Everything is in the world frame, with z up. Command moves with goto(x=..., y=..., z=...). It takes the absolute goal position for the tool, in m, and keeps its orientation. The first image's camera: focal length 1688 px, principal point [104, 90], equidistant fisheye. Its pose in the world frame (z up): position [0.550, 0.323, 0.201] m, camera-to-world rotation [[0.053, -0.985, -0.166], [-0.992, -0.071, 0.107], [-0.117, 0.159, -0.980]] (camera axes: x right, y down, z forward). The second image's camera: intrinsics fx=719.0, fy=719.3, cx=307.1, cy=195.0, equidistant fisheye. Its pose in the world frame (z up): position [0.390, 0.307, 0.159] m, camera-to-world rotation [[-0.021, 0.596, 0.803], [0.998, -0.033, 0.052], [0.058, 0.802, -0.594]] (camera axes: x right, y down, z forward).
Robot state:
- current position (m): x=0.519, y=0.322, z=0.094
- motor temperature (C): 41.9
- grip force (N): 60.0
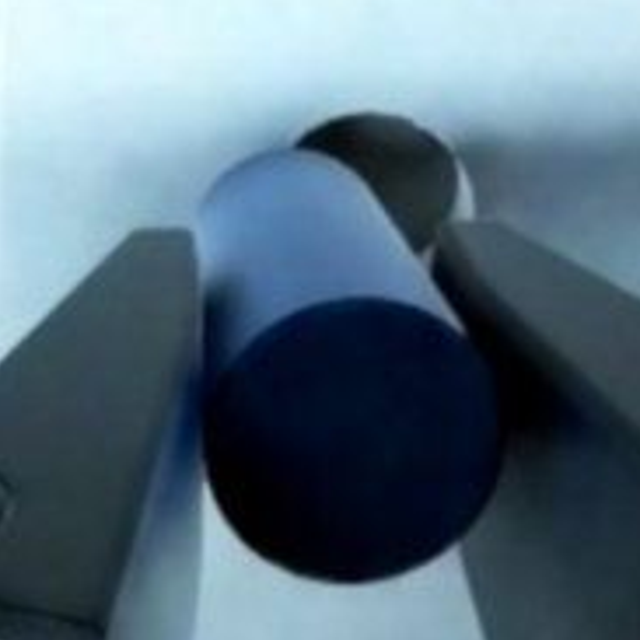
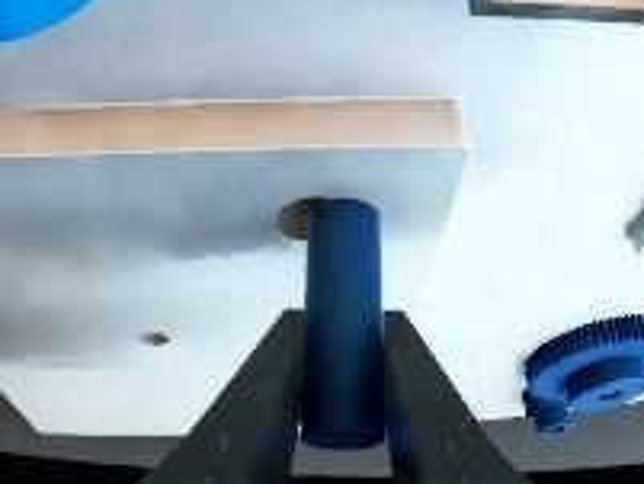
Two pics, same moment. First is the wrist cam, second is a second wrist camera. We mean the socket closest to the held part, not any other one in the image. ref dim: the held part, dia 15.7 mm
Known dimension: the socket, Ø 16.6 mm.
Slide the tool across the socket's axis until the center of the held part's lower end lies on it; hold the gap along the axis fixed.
goto(x=0.521, y=0.316, z=0.094)
